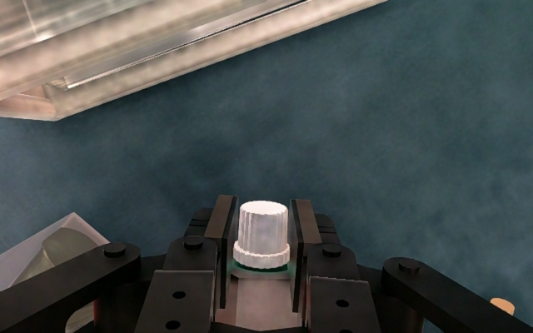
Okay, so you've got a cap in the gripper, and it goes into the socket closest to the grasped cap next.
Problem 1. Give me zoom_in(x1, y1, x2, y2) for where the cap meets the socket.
zoom_in(160, 180, 300, 320)
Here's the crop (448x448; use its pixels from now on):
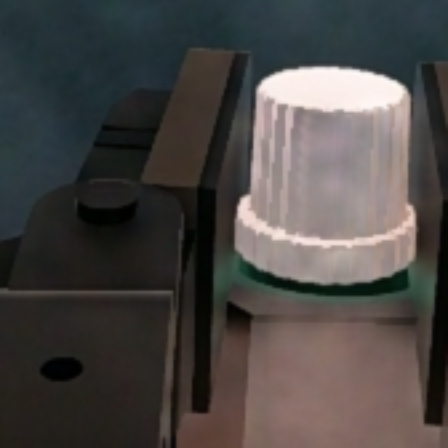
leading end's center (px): (325, 247)
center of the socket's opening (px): (329, 266)
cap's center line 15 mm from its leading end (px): (333, 110)
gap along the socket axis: 3.6 mm
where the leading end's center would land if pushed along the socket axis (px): (323, 280)
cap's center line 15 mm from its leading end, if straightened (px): (334, 105)

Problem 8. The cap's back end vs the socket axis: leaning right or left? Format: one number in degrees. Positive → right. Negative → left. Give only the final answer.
-0.5

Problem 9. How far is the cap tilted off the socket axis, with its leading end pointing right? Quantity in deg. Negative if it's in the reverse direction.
0.5

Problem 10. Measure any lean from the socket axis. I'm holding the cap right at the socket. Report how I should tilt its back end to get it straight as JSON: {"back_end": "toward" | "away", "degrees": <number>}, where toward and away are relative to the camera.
{"back_end": "away", "degrees": 7.6}

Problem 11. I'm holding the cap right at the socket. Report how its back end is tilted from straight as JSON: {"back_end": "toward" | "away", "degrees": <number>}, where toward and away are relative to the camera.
{"back_end": "toward", "degrees": 7.6}

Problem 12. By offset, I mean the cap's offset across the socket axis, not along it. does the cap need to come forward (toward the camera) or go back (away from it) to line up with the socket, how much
back, 5.4 mm
